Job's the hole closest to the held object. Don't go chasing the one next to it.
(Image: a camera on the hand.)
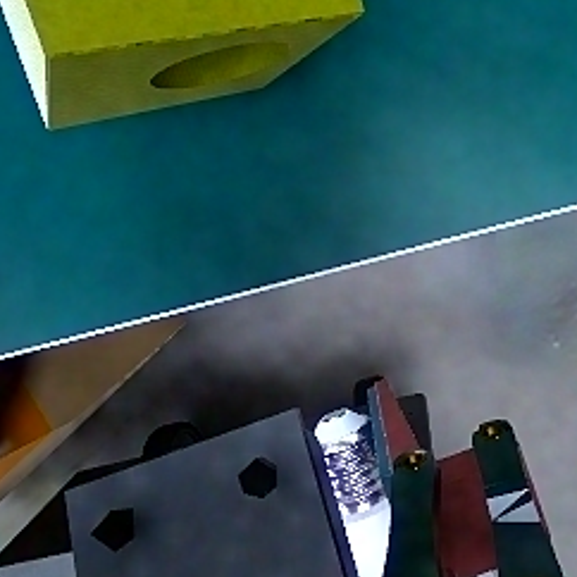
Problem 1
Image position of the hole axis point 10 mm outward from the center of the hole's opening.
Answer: [233, 99]

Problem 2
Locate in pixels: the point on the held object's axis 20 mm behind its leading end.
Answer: [353, 471]

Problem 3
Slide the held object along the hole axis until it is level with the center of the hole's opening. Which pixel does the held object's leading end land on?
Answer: [222, 65]

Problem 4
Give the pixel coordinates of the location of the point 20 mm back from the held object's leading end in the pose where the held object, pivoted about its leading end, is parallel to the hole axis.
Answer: [350, 468]

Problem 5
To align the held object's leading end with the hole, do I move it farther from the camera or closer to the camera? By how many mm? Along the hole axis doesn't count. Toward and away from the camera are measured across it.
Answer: Unclear from this view: probably between 4 mm closer and 10 mm farther. I'd look again from closer, or from another side.

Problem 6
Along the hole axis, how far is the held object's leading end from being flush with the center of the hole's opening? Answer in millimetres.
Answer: 116 mm

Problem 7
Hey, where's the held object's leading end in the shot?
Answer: [333, 414]

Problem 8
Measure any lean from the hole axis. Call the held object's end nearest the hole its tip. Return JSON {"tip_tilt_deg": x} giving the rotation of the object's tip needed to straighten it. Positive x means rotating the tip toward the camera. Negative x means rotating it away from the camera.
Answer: {"tip_tilt_deg": 10}

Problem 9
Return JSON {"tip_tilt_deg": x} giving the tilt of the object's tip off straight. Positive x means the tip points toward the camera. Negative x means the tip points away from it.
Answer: {"tip_tilt_deg": -10}

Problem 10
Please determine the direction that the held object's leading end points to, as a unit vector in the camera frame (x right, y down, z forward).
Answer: [-0.33, -0.94, 0.01]

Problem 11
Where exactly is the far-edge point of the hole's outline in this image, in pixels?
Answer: [227, 80]
